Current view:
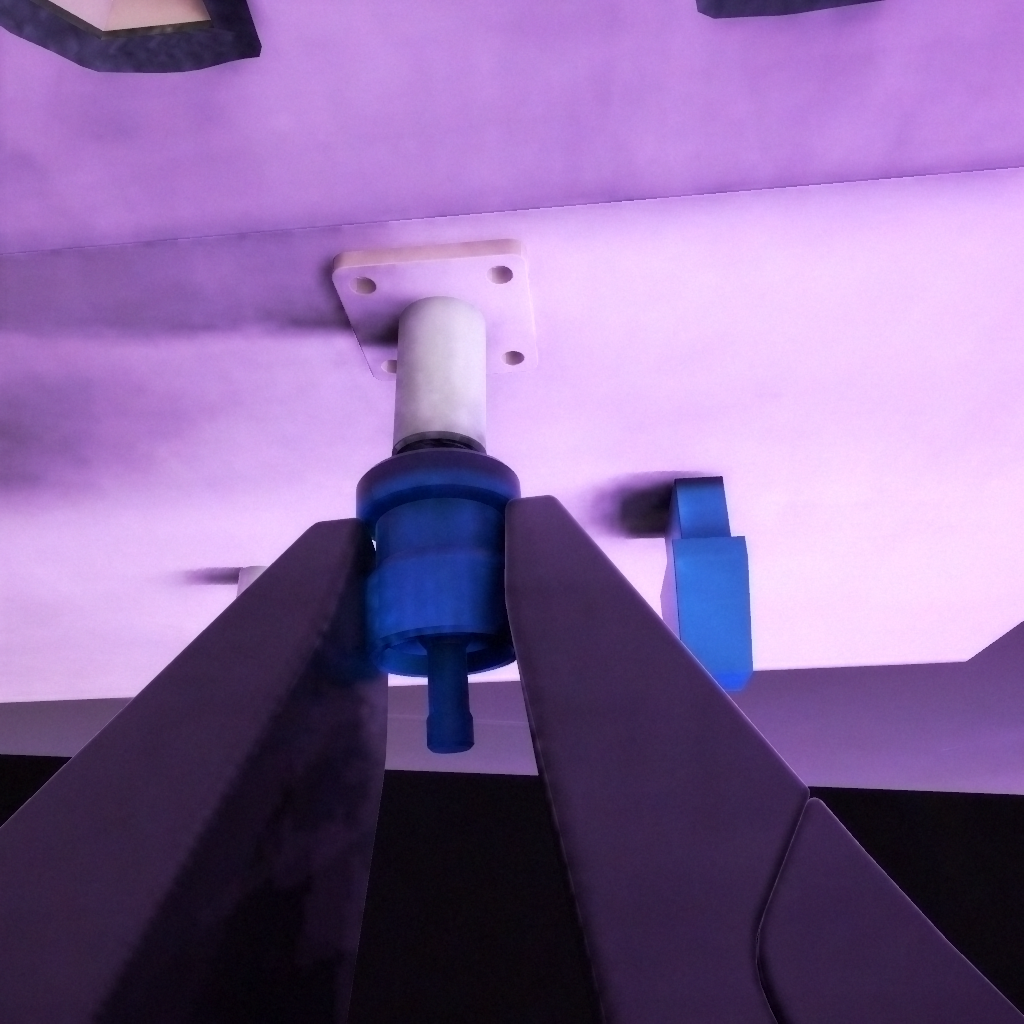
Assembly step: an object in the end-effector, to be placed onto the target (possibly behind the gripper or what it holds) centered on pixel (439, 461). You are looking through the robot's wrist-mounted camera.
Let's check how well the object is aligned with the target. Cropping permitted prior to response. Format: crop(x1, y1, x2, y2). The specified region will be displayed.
crop(160, 370, 740, 950)
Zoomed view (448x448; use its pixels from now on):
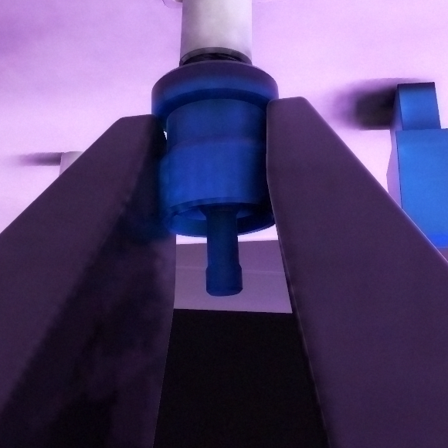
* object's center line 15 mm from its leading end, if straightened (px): x=212, y=223
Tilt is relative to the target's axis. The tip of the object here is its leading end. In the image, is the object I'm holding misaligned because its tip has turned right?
No
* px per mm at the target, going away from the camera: 4.3
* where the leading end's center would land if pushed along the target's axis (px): x=215, y=62
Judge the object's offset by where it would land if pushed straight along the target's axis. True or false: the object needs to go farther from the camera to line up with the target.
True
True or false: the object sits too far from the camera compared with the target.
False
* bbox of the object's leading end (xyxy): [151, 57, 277, 117]
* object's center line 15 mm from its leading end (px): x=221, y=223
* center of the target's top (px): x=215, y=70
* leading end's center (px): x=215, y=90
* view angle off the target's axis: 61°
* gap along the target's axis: 3.5 mm
